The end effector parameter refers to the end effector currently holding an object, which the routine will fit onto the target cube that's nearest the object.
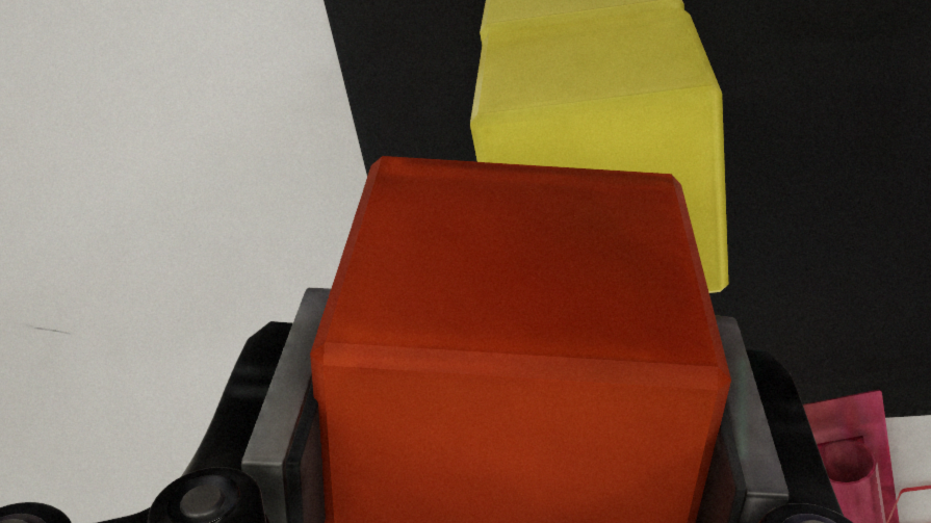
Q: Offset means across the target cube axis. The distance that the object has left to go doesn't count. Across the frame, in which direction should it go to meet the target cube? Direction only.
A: right
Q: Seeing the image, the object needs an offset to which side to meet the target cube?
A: The right
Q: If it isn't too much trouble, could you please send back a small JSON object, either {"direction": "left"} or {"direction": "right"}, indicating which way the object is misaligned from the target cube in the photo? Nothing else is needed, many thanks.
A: {"direction": "left"}
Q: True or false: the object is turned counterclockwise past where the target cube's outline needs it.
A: False
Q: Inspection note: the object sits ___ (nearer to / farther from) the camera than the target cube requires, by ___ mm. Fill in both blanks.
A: Nearer to, 6 mm
